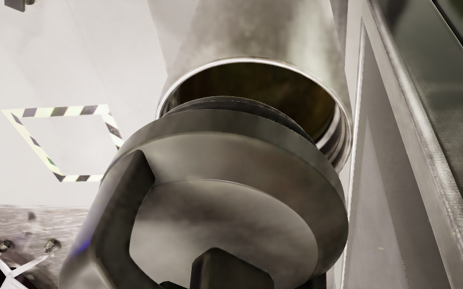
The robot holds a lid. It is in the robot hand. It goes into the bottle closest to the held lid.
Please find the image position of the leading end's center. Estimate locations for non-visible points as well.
(231, 167)
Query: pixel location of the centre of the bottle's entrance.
(250, 144)
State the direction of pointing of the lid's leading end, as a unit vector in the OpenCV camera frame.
[0.12, -0.62, 0.77]
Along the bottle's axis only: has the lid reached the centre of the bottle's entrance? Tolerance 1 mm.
No
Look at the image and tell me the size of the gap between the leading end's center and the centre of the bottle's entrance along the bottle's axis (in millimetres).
9 mm
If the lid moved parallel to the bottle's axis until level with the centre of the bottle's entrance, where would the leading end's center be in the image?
(234, 149)
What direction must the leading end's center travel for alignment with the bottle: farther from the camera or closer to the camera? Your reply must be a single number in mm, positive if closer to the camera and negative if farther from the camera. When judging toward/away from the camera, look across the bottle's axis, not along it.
4
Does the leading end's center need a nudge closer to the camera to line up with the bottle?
Yes
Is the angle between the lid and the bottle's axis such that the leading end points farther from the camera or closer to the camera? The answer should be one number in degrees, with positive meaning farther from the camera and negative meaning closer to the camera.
5.5
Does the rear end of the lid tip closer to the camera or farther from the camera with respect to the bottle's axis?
Closer
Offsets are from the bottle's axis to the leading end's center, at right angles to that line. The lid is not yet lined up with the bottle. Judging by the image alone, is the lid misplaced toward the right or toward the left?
Toward the left
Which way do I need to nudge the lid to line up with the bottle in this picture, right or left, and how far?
Right, 6 mm
